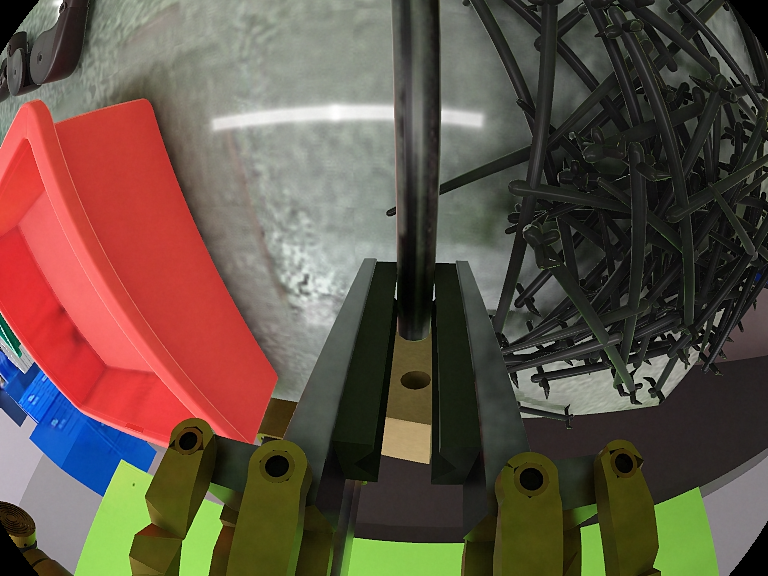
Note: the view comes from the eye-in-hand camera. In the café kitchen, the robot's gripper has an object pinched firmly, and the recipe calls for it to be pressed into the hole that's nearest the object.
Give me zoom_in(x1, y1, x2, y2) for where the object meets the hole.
zoom_in(310, 260, 550, 500)
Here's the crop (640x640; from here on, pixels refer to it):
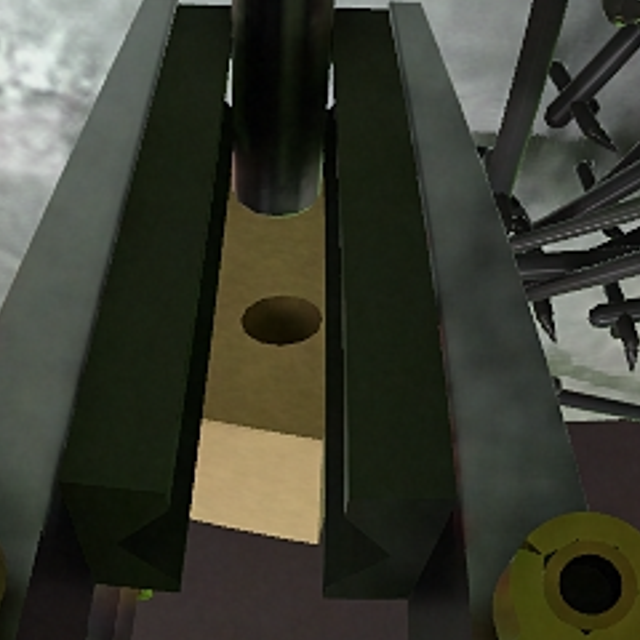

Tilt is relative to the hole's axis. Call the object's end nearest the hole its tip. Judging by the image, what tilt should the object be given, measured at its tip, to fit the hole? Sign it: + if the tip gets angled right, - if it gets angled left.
4°

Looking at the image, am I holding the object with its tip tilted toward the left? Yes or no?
Yes

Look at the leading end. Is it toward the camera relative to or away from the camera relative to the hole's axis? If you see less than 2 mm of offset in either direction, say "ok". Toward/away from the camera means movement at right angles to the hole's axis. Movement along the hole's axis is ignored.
Toward

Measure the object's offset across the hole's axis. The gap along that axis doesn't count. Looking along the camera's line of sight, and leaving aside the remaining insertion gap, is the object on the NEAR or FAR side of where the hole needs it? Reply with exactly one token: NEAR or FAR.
NEAR
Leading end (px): (276, 198)
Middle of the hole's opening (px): (281, 319)
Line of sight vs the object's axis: 46°
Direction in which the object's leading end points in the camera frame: [0.03, 0.81, 0.58]
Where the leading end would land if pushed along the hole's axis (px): (282, 336)
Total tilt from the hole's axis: 4°
